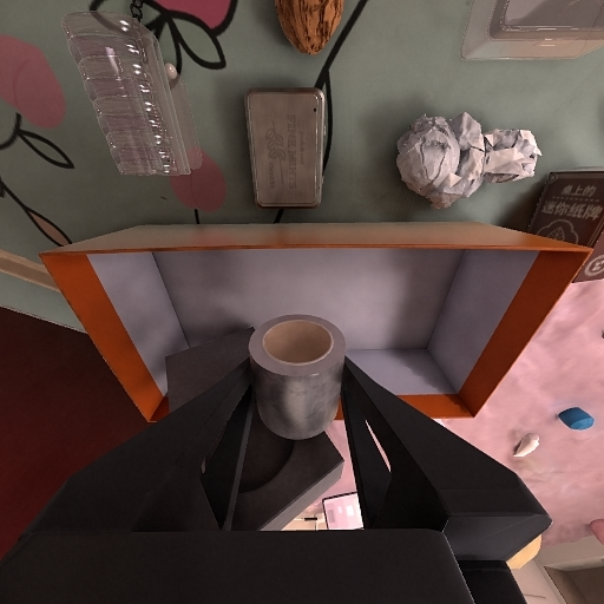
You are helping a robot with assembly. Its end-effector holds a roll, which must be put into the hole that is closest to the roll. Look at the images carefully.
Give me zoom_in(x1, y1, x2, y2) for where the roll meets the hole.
zoom_in(150, 310, 420, 580)
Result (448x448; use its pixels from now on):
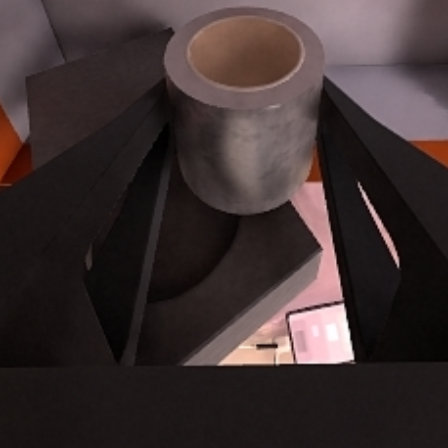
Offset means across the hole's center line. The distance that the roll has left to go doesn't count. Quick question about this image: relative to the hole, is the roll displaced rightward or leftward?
It's displaced rightward.
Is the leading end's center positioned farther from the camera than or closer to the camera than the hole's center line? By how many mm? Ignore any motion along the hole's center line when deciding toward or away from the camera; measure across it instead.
6.2 mm farther
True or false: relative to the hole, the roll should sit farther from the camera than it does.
False
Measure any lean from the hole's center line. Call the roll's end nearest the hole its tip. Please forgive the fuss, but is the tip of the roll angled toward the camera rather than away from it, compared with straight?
Yes
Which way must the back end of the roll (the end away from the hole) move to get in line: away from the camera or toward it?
Toward it
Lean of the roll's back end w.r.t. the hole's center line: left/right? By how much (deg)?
1° right
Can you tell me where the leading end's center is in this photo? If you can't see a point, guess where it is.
(246, 146)
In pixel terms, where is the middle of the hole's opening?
(165, 201)
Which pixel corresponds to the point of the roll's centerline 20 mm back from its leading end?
(245, 104)
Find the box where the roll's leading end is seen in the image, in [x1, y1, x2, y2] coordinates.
[178, 96, 312, 215]
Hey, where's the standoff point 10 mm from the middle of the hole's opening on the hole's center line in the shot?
(160, 185)
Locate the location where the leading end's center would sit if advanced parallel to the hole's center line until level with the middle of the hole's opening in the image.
(246, 165)
